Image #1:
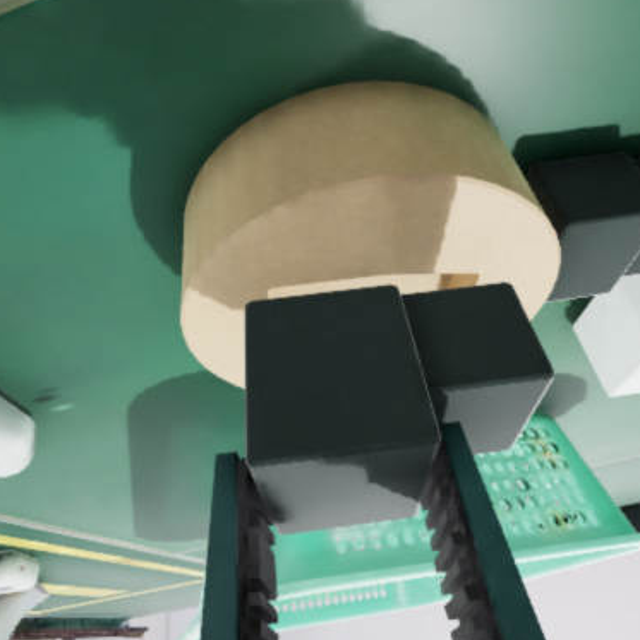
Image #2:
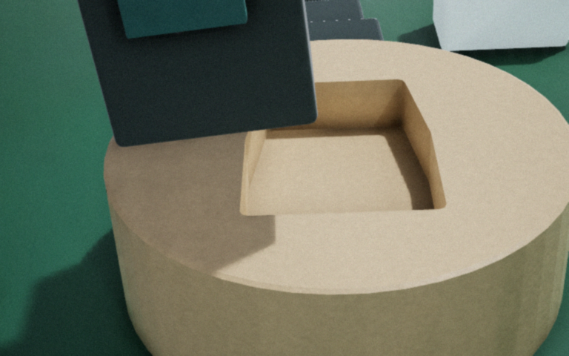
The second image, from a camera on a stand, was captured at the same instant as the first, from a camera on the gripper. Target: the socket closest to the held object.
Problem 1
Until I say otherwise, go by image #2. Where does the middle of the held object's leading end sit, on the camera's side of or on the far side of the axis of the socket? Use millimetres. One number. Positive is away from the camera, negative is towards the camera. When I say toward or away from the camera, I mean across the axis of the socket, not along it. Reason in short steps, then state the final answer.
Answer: Image #2: leading end at (220, 70), socket at (338, 140)
Image #1: leading end at (377, 342), socket at (371, 321)
Let g be the gap along the axis, d the offset away from image #2's camera, and s the offset to the right in image #2
s ≈ -29.2 mm
In image #2 it looks 17.9 mm out along the axis: 0.85 g + 0.52 d + 0.03 s = 17.9
In image #1 it looks 0.3 mm across the axis (right is positive): 0.99 d - 0.15 s = 0.3
Solving: g = 24.6 mm, d = -4.1 mm
So: -4.1
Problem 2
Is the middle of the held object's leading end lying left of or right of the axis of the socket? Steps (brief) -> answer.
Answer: Leading end at (220, 70), socket at (338, 140)
Gap along the axis ≈ 24.8 mm
Pushed straight in, it lands at (228, 155)
Its miss has a component of 110.6 px left
Scale that way ≈ 3.79 px/mm
Offset = 110.6 / 3.79 = 29.2 mm
So: Left
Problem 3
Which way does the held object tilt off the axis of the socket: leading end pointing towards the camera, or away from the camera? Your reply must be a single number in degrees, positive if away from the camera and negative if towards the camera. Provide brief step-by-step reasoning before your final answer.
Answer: If it were straight, the held object would be seen about 63° from end-on
It's seen about 62° from end-on
Its rear end leans 63 - 62 = 1° towards the camera, so its leading end points away from the camera
So: 1
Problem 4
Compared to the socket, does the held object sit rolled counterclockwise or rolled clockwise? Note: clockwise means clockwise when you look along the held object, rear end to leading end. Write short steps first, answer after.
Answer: Across its leading end, its midline runs from (129, 82) to (312, 59)
Matched to the socket, that would run from (129, 81) to (312, 60)
So it's rolled about 2° counterclockwise
So: Counterclockwise
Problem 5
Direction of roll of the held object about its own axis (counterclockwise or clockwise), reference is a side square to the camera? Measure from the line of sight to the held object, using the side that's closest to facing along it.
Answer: Clockwise
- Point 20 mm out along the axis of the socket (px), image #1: (384, 374)
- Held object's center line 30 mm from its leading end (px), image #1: (402, 452)
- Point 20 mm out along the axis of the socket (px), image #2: (336, 73)
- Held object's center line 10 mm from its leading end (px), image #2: (213, 34)
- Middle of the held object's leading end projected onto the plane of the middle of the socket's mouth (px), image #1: (360, 269)
